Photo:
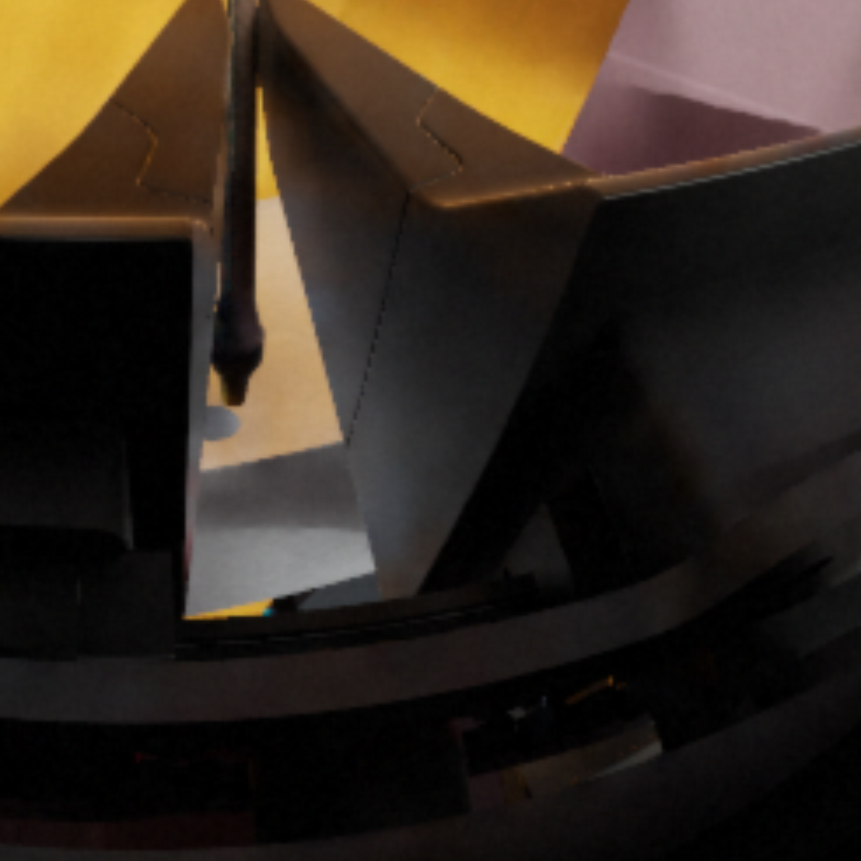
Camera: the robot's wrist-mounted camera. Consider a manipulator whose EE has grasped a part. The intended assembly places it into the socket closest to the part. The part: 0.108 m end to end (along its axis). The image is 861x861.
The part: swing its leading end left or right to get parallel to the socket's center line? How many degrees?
1 degree left

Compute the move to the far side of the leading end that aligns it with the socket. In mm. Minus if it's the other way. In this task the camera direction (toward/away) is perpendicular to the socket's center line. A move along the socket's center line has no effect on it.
-3.2

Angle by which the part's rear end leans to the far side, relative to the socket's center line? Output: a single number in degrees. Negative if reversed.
-8

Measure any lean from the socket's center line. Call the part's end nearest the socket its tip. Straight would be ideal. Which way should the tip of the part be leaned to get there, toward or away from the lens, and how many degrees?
Toward the lens, 8°

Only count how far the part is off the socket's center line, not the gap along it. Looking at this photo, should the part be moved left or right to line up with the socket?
It should be moved left.

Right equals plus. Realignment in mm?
-3.5 mm

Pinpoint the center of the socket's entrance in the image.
[211, 422]

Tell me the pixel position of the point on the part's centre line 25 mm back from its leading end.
[237, 289]

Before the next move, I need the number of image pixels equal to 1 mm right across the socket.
6.2

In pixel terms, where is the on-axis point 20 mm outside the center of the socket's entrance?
[214, 328]

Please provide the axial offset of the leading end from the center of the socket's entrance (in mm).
2.9

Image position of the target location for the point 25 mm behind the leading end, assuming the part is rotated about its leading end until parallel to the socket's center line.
[239, 276]

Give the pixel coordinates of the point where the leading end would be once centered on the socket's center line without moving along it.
[211, 410]

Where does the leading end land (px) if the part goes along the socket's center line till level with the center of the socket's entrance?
[232, 411]

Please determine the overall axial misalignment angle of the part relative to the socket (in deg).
8
